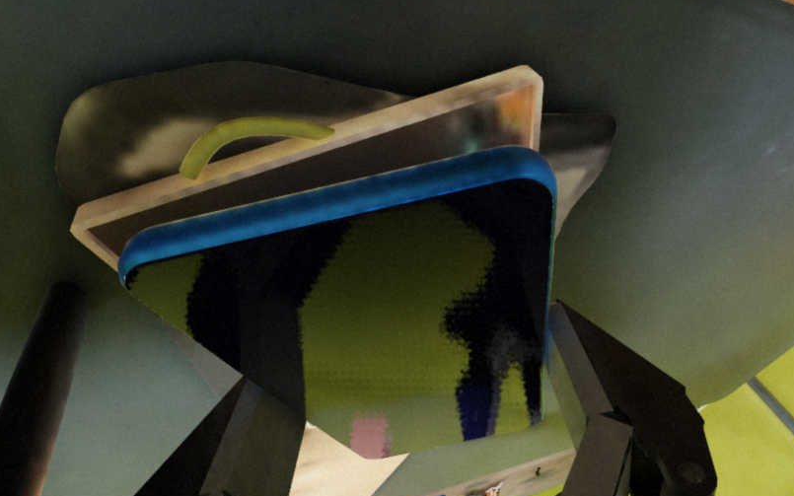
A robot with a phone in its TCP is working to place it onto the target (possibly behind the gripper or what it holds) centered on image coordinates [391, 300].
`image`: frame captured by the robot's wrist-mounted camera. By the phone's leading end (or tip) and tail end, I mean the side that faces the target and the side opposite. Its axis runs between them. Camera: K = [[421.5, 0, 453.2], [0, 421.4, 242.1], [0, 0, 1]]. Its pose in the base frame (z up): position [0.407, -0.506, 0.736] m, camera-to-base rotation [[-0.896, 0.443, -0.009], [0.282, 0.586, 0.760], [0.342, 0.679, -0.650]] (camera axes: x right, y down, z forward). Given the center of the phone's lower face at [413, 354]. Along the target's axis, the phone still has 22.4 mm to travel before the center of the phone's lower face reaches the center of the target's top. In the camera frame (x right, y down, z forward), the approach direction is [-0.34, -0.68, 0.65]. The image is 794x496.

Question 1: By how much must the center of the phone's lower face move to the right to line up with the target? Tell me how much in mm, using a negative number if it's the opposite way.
-1.5

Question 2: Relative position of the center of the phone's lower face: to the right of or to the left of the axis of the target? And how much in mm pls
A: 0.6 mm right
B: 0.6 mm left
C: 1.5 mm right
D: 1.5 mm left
C
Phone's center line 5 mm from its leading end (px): [415, 370]
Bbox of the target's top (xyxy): [80, 80, 532, 423]

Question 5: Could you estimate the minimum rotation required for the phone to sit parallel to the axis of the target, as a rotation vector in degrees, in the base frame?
[0, -12, 0]

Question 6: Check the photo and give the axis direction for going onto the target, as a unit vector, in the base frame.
[0.00, 0.00, -1.00]
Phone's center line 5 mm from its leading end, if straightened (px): [418, 369]

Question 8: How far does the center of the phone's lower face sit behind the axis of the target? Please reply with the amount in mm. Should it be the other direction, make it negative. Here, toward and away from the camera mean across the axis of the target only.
-0.3

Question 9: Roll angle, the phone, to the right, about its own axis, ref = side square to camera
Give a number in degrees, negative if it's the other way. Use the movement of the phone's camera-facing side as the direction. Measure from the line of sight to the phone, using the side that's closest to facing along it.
-10

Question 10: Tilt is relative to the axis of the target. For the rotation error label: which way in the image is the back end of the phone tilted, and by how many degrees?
Left, 12°

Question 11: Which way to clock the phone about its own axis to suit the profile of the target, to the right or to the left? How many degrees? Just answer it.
1 degree right

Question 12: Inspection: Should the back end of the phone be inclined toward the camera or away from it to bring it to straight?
The back end should be inclined 3° toward the camera.
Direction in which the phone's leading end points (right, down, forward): [-0.15, -0.76, 0.64]
